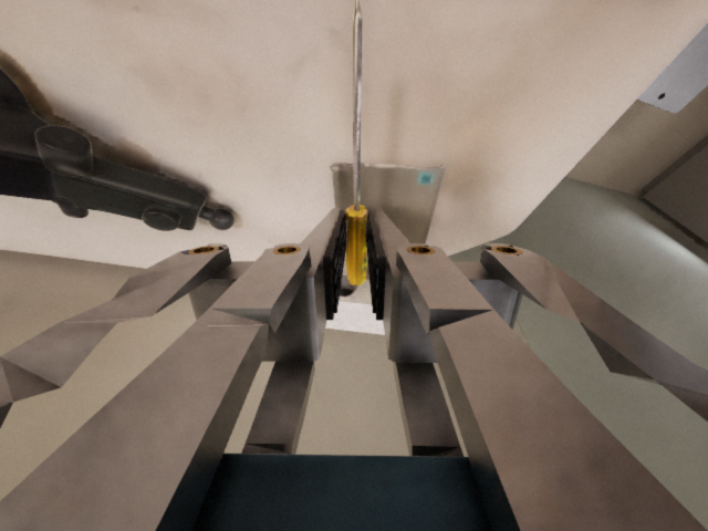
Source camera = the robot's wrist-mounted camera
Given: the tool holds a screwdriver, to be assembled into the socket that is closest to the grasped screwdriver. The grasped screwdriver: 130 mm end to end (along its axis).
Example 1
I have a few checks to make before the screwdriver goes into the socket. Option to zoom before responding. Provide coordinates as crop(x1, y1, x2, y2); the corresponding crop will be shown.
crop(310, 210, 430, 330)
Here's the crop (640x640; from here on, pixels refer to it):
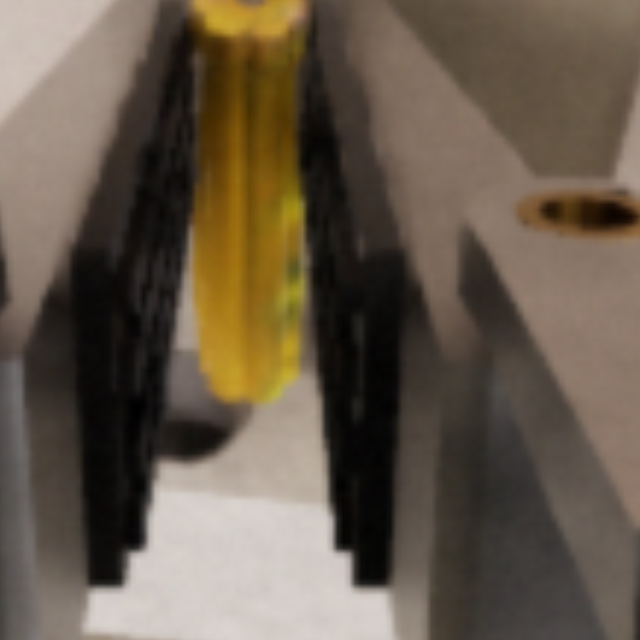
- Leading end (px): (249, 374)
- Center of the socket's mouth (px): (178, 402)
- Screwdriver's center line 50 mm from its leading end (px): (249, 61)
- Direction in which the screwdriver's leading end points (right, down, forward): [0.01, 0.66, 0.75]
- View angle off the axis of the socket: 38°
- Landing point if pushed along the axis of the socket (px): (249, 393)
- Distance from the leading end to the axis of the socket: 9.4 mm
